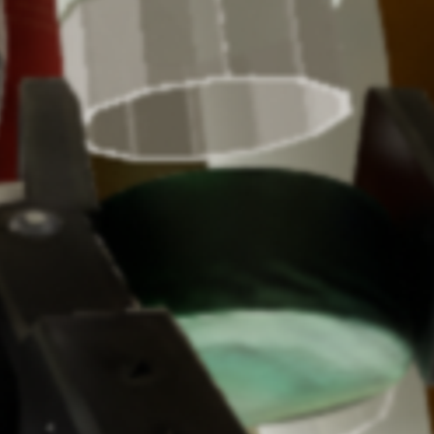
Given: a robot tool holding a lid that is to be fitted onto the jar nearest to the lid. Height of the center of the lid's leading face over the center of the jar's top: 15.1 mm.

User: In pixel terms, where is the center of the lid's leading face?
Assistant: (226, 243)

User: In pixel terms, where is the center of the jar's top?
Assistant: (210, 122)

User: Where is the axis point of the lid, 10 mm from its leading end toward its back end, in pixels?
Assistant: (234, 318)

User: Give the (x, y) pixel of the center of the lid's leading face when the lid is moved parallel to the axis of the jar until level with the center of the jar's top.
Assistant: (213, 128)

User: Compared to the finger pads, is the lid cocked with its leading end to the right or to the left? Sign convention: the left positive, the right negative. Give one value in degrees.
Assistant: 0

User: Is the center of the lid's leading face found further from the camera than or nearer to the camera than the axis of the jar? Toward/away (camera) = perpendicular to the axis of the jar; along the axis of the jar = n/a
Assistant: Further

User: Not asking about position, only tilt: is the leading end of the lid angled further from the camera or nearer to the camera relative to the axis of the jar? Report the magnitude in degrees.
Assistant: Further, 14°

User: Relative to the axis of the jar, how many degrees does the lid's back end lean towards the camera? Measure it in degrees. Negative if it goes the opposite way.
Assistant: +14

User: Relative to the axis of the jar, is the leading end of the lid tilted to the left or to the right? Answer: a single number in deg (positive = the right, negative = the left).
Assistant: +1
